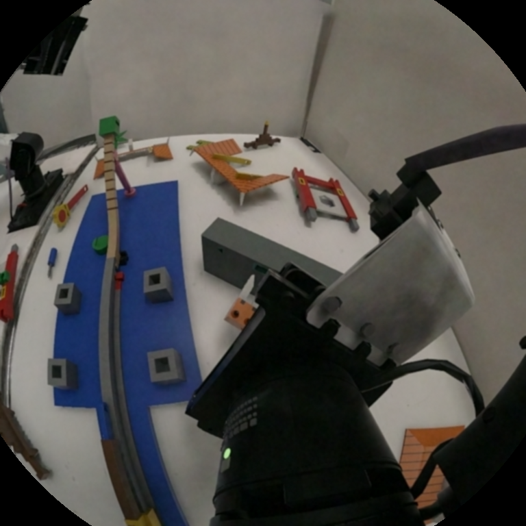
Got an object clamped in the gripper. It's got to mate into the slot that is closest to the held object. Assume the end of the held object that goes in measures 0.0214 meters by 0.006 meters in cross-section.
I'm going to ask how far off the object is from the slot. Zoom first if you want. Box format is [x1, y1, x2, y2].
[200, 240, 310, 350]
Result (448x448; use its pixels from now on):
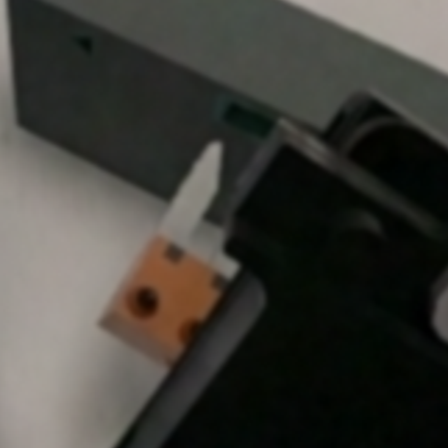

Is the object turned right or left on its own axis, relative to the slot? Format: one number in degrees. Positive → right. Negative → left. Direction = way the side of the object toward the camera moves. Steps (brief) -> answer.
Across its leading end, its midline runs from (211, 143) to (279, 188)
Matched to the slot, that would run from (209, 148) to (282, 184)
So it's rolled about 16° right
So: +16

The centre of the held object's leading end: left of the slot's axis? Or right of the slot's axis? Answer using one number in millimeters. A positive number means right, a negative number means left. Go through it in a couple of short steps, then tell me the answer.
Leading end at (245, 166), slot at (267, 129)
Gap along the axis ≈ 12.5 mm
Pushed straight in, it lands at (266, 130)
Its miss has a component of 0.3 px left
Scale that way ≈ 3.96 px/mm
Offset = 0.3 / 3.96 = 0.1 mm
So: -0.1

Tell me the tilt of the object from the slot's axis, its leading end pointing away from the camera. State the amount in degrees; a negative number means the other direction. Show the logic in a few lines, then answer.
Leading end at (245, 166)
50 mm back along its center line: (147, 339)
If it were straight, that would be at (149, 333)
The difference has a component of 6.9 px away from the camera
At about 1.6 px/mm, that's 6.9 / 1.6 = 4.3 mm
Its rear end leans asin(4.3 / 50) = 5° that way, so its leading end points towards the camera
So: -5

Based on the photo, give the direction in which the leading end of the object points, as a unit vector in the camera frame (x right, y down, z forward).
[0.43, -0.72, 0.54]

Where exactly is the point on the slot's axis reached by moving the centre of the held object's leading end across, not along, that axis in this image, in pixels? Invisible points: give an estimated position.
(246, 165)
